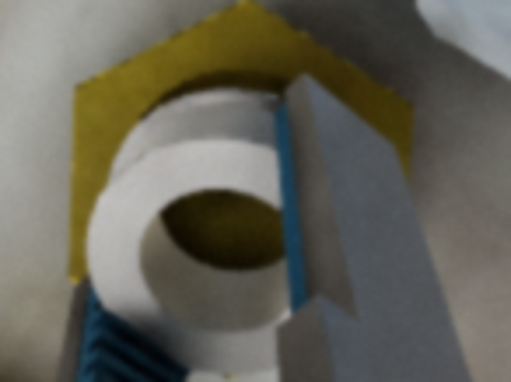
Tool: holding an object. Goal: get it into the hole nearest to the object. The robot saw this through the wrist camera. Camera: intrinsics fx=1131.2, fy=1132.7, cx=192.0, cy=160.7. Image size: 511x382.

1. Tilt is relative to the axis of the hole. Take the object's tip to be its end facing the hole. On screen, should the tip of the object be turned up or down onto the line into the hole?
down
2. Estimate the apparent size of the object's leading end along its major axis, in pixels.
255
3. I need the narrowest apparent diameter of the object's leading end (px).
221
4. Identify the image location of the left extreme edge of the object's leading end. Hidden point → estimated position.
(108, 198)
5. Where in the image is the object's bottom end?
(234, 205)
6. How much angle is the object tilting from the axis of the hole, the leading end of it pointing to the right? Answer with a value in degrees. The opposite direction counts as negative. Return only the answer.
5
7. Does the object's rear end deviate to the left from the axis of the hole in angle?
yes
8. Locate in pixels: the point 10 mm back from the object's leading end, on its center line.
(226, 241)
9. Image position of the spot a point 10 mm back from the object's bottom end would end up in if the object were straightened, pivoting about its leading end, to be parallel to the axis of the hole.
(233, 218)
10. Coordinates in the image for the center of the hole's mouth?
(238, 193)
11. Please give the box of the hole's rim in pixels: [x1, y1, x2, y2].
[115, 69, 361, 313]
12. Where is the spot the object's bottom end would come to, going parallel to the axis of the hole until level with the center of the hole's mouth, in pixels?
(234, 194)
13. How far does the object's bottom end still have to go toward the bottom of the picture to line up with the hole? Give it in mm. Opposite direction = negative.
-0.2
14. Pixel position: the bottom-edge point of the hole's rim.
(237, 313)
